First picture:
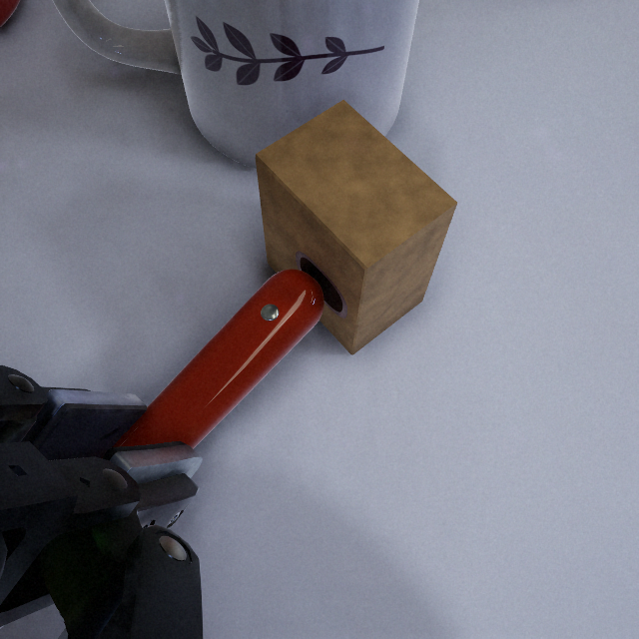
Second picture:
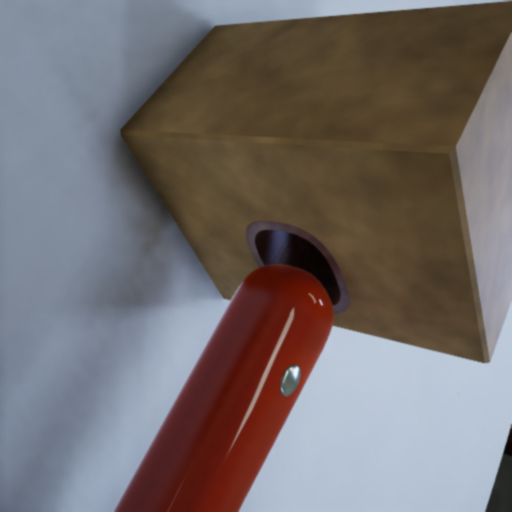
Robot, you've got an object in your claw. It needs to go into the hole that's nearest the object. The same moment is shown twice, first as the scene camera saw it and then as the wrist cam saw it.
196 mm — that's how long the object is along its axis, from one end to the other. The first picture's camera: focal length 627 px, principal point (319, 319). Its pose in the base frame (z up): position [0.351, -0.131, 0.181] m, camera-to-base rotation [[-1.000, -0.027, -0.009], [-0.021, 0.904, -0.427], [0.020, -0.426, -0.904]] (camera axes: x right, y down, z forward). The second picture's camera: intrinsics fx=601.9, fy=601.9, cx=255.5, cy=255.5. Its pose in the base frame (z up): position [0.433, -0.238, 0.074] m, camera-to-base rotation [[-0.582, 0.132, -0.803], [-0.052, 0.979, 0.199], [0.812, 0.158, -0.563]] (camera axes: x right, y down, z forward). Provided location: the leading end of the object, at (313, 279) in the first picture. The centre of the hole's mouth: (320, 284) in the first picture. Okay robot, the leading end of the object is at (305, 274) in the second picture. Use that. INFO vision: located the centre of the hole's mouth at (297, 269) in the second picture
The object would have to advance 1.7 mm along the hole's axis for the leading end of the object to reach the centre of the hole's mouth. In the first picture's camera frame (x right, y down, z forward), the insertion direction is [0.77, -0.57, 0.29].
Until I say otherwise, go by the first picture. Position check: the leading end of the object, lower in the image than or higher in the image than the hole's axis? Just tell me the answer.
higher
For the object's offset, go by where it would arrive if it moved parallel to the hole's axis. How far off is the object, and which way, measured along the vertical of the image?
2.4 mm toward the top
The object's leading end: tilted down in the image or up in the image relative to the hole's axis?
up
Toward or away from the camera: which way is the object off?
Toward the camera
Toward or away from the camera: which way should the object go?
Away from the camera
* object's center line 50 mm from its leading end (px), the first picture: (185, 412)
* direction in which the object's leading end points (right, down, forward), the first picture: [0.66, -0.71, 0.26]
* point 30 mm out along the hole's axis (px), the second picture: (204, 427)
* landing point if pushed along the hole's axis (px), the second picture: (310, 267)
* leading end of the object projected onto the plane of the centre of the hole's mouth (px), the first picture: (317, 276)
